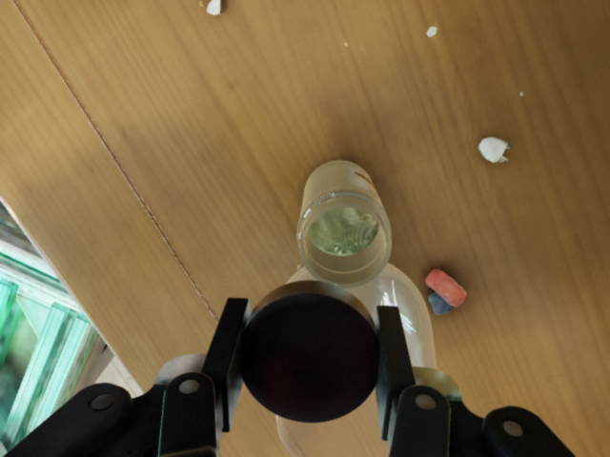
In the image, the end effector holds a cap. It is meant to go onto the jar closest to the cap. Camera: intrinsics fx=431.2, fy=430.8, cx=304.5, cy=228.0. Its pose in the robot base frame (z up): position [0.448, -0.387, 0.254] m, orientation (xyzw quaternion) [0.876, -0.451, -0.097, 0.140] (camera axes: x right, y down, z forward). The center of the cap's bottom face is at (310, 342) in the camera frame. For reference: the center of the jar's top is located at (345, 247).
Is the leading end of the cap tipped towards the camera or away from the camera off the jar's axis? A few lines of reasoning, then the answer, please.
If it were straight, the cap would be seen about 34° from end-on
It's seen about 29° from end-on
Its rear end leans 34 - 29 = 5° towards the camera, so its leading end points away from the camera
So: away
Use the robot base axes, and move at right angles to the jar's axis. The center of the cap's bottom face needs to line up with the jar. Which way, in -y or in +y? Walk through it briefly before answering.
Move right ≈ 13.5 mm, along [0.61, -0.79, 0.00]
Move away from the camera ≈ -15.6 mm, along [-0.79, -0.61, 0.00]
y: 13.5 × -0.79 + -15.6 × -0.61 = -1.1 mm
So: -y
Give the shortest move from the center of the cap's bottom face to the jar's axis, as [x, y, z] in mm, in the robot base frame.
[20.6, -1.3, 0.0]
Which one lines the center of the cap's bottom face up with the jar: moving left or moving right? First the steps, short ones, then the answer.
Leading end at (310, 342), jar at (345, 247)
Gap along the axis ≈ 45.2 mm
Pushed straight on, it lands at (313, 281)
Its miss has a component of 31.9 px left
Scale that way ≈ 2.37 px/mm
Offset = 31.9 / 2.37 = 13.5 mm
So: right
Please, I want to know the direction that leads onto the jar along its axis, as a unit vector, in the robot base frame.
[0.00, 0.00, -1.00]
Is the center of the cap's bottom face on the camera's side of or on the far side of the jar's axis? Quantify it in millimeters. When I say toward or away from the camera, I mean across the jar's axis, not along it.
far side, 15.6 mm
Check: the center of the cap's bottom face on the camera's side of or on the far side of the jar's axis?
far side
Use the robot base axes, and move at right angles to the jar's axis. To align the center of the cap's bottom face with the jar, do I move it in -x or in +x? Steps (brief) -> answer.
Move right ≈ 13.5 mm, along [0.61, -0.79, 0.00]
Move away from the camera ≈ -15.6 mm, along [-0.79, -0.61, 0.00]
x: 13.5 × 0.61 + -15.6 × -0.79 = 20.6 mm
So: +x
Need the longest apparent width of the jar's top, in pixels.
93 px
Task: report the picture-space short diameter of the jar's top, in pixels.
84 px
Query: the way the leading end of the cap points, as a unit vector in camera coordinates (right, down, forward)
[0.05, -0.24, 0.97]
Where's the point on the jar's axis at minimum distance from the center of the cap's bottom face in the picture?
(351, 300)
